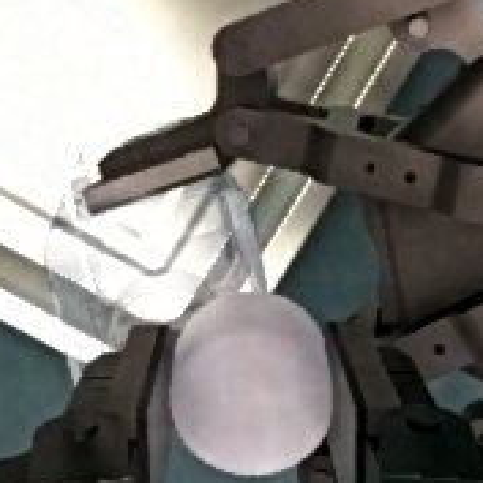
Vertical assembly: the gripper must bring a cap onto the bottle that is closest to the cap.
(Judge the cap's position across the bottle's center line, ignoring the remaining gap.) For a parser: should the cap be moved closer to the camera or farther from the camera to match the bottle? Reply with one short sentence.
It should be moved closer to the camera.

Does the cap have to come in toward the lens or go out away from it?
in

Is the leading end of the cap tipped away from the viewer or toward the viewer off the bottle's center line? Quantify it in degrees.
3° toward

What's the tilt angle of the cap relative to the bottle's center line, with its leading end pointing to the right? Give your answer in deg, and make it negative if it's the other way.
7

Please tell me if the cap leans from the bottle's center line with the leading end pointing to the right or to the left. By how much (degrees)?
7° right

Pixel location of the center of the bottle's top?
(166, 319)

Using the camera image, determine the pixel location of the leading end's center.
(250, 362)

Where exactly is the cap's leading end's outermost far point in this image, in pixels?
(265, 430)

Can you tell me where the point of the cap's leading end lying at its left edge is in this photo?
(175, 375)

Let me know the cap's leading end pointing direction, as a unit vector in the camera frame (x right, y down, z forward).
[-0.01, -0.21, 0.98]

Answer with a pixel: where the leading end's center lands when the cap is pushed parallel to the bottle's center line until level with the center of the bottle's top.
(236, 319)
